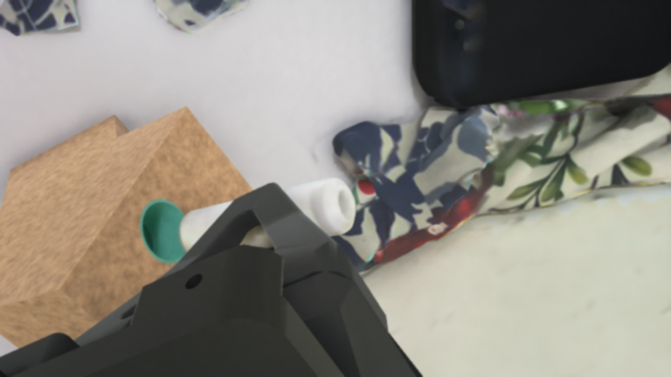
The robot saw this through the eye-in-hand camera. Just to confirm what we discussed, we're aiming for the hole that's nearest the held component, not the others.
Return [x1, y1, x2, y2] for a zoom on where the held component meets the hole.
[110, 67, 420, 377]
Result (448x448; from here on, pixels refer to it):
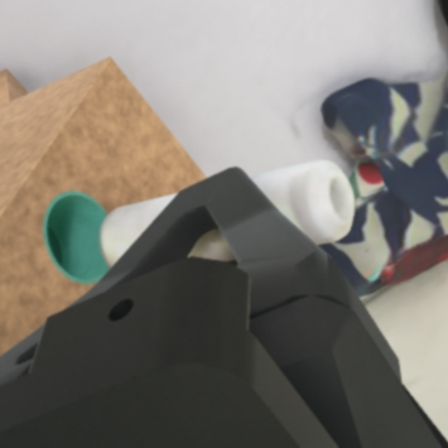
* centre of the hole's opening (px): (81, 236)
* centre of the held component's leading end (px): (118, 244)
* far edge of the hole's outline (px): (110, 228)
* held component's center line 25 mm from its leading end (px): (206, 225)
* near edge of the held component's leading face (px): (96, 251)
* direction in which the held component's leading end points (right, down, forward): [-0.85, 0.19, 0.48]
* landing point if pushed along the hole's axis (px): (108, 247)
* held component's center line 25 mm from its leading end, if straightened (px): (204, 217)

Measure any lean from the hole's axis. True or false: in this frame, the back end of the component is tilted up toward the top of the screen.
False

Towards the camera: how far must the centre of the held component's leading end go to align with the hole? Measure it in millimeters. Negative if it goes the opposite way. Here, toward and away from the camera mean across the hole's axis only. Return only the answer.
+7.2

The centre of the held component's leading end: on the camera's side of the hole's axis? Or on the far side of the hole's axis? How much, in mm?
7.2 mm to the far side
